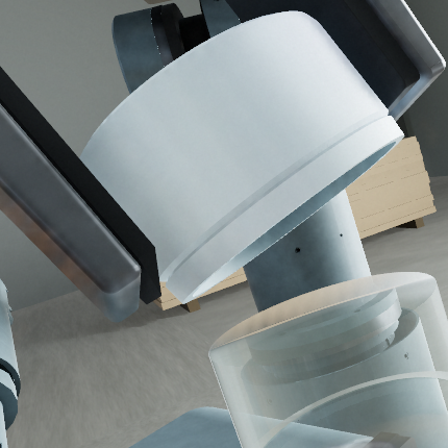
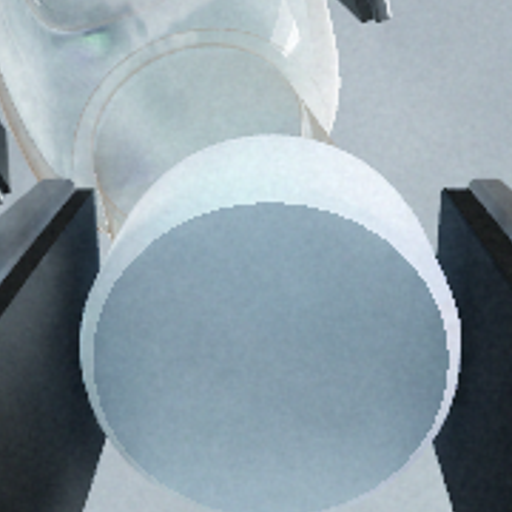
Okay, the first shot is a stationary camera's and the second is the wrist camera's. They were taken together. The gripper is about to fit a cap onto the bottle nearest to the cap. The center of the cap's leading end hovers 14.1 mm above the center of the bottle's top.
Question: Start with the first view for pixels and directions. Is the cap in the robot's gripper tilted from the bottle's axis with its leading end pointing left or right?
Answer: Right
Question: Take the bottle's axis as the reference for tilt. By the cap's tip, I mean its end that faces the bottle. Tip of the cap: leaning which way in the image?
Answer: Right
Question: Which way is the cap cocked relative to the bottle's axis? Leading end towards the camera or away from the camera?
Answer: Towards
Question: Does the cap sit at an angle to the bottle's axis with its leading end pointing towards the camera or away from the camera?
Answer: Towards
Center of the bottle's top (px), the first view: (325, 312)
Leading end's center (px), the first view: (298, 217)
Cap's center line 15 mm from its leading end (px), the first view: (226, 129)
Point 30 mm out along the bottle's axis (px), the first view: (258, 103)
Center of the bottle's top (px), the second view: (238, 225)
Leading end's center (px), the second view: (271, 291)
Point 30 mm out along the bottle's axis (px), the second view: (312, 383)
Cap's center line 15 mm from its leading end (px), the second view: (270, 349)
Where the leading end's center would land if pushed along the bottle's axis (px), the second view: (240, 226)
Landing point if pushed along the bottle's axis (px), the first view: (328, 311)
